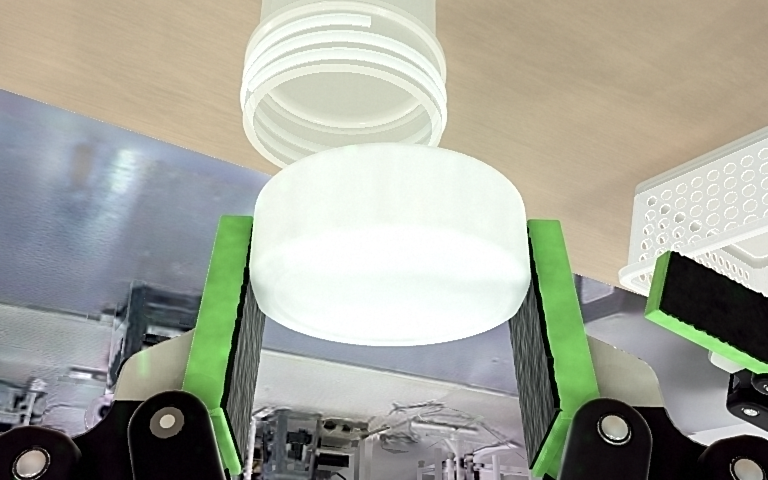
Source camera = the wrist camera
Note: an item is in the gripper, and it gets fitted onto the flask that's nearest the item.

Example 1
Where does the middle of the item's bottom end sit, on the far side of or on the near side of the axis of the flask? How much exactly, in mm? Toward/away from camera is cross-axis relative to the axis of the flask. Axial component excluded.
Near side, 5 mm
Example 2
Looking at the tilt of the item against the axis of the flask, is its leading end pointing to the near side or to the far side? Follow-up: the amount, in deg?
Far side, 1°
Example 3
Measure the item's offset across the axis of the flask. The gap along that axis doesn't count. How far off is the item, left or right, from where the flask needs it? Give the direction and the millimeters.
11 mm right
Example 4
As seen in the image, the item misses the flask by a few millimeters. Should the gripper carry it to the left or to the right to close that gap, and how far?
To the left, 11 mm
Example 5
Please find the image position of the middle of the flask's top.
(341, 130)
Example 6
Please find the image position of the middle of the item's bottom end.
(389, 218)
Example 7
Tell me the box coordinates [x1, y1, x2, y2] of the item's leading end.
[255, 139, 524, 274]
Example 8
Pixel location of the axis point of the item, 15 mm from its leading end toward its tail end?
(389, 285)
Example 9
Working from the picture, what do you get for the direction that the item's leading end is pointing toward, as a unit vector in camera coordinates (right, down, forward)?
[0.01, -0.88, 0.47]
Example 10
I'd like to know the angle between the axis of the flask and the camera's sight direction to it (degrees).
54°
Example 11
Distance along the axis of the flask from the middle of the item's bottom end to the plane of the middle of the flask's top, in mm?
25 mm
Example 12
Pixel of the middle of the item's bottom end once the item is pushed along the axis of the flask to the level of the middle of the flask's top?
(391, 118)
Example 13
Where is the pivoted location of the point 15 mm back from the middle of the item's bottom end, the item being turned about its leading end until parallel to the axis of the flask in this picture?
(388, 285)
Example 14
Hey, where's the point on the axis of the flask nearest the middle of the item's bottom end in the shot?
(336, 229)
